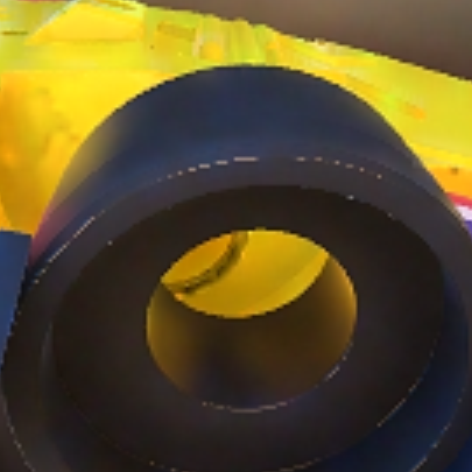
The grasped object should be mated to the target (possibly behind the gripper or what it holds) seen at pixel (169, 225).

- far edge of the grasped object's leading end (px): [240, 391]
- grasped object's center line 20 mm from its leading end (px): [257, 355]
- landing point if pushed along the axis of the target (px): [239, 218]
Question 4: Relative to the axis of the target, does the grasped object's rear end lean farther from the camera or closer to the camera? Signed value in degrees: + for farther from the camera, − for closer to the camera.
+10
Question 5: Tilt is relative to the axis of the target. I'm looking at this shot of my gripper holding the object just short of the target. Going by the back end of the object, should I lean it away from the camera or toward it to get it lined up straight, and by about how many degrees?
Toward the camera, 10°
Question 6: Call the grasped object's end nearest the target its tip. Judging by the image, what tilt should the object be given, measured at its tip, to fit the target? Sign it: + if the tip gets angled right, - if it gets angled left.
2°
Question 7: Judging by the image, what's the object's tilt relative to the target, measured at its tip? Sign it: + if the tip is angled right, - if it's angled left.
-2°
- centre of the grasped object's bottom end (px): [241, 237]
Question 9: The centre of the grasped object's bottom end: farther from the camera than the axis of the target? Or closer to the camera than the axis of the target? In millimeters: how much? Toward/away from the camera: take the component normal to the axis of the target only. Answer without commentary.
closer, 1 mm
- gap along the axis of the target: 6 mm
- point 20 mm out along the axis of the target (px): [162, 302]
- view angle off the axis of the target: 22 degrees
